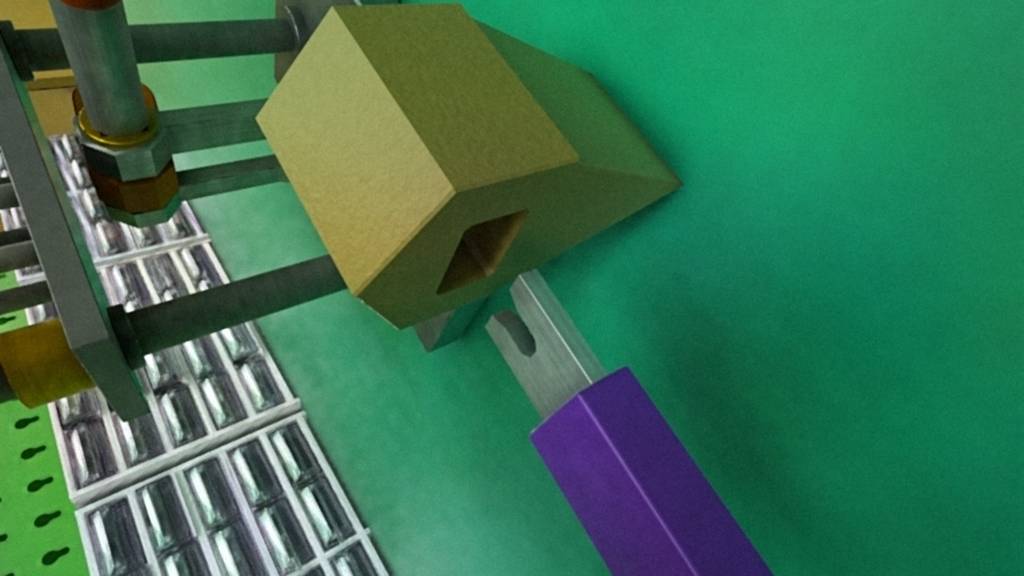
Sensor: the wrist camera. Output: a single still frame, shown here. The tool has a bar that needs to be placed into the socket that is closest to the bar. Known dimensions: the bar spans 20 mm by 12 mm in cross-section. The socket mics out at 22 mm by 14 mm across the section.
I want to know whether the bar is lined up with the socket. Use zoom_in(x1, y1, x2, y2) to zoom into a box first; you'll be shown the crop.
zoom_in(190, 0, 740, 550)
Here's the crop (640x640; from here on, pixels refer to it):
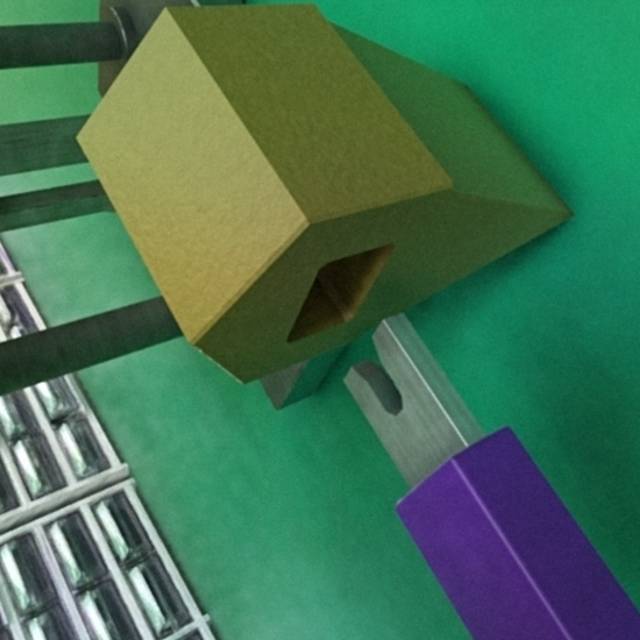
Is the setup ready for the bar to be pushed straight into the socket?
Yes. It's lined up and straight, so guide it straight in.
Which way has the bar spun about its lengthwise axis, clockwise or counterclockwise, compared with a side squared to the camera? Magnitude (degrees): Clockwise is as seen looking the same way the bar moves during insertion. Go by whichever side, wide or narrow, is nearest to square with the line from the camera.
Clockwise, 35°
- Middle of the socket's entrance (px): (338, 295)
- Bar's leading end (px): (371, 347)
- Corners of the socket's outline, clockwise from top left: (321, 264), (398, 241), (351, 320), (283, 345)
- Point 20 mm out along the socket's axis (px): (407, 400)
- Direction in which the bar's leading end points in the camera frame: [-0.52, -0.79, 0.31]
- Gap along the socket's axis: 10 mm
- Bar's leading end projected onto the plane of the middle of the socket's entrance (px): (337, 295)
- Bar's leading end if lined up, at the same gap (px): (372, 347)
